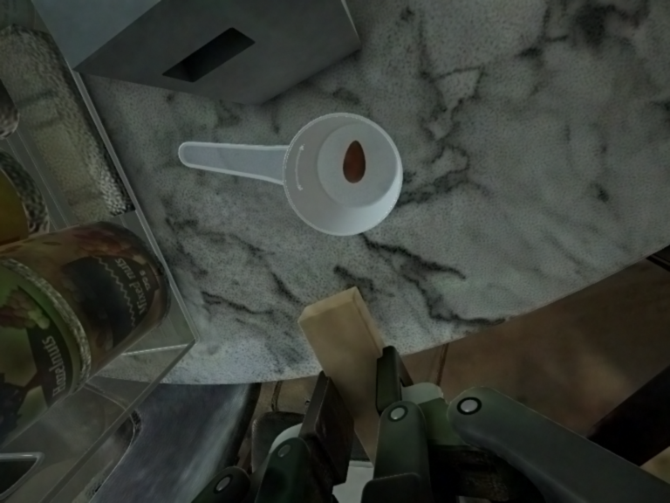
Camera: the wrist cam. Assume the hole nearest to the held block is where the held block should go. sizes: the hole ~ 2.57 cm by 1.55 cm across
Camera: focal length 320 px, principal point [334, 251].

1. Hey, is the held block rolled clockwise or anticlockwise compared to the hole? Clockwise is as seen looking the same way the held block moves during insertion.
clockwise
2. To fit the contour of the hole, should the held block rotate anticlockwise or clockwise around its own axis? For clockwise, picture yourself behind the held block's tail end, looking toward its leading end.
anticlockwise
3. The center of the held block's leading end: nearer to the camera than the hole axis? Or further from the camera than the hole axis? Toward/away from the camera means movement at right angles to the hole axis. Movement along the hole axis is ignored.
further
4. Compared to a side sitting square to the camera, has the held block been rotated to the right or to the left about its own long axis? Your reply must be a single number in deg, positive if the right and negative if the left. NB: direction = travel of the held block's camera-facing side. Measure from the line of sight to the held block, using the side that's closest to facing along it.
-18
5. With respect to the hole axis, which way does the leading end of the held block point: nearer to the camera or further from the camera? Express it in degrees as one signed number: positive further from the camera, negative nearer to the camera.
6
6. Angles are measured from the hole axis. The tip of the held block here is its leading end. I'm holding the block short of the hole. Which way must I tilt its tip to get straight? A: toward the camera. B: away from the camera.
A
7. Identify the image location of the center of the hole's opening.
[210, 58]
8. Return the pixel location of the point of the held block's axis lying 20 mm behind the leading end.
[348, 345]
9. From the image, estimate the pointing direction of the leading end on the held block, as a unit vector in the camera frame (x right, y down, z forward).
[-0.43, -0.89, -0.14]
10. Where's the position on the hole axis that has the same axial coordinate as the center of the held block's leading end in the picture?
[332, 311]
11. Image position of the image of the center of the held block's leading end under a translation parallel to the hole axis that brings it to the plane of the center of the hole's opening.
[215, 70]
